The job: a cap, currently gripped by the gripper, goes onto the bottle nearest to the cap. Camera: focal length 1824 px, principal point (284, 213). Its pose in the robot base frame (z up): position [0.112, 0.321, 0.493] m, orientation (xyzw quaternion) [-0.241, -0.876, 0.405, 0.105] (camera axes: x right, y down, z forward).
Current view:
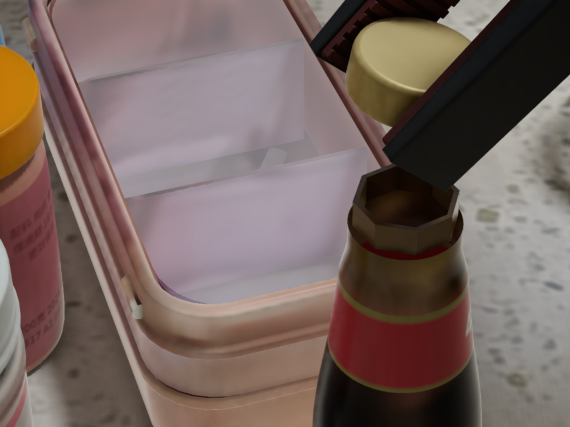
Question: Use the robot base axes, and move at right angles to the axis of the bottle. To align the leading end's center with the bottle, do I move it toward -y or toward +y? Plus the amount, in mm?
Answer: 0 mm
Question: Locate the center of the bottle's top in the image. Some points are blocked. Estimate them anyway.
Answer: (406, 195)
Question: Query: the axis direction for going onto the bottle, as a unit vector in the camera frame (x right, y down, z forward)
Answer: [0.01, 0.76, 0.65]
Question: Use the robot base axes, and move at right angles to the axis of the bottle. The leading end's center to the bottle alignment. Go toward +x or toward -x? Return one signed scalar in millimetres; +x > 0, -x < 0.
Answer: 0
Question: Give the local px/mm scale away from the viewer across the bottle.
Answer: 2.5
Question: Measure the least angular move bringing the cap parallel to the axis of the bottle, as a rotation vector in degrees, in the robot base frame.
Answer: [4, 9, 0]
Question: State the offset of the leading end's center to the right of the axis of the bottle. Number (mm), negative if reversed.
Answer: 0
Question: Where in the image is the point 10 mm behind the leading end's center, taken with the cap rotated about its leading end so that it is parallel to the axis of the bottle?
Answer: (412, 59)
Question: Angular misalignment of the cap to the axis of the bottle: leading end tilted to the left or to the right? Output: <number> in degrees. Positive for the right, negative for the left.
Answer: -9.6
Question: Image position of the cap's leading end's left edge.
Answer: (344, 80)
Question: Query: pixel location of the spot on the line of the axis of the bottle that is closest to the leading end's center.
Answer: (410, 91)
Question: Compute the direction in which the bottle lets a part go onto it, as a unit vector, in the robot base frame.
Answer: [0.00, 0.00, -1.00]
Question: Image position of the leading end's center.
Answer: (410, 92)
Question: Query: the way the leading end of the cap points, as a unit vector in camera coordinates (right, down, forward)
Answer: [-0.16, 0.76, 0.64]
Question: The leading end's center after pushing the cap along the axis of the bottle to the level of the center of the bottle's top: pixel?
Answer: (406, 196)
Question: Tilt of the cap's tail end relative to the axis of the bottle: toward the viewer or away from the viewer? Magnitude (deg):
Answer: 1.3° away
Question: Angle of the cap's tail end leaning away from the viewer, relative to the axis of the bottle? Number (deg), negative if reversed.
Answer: 1.3
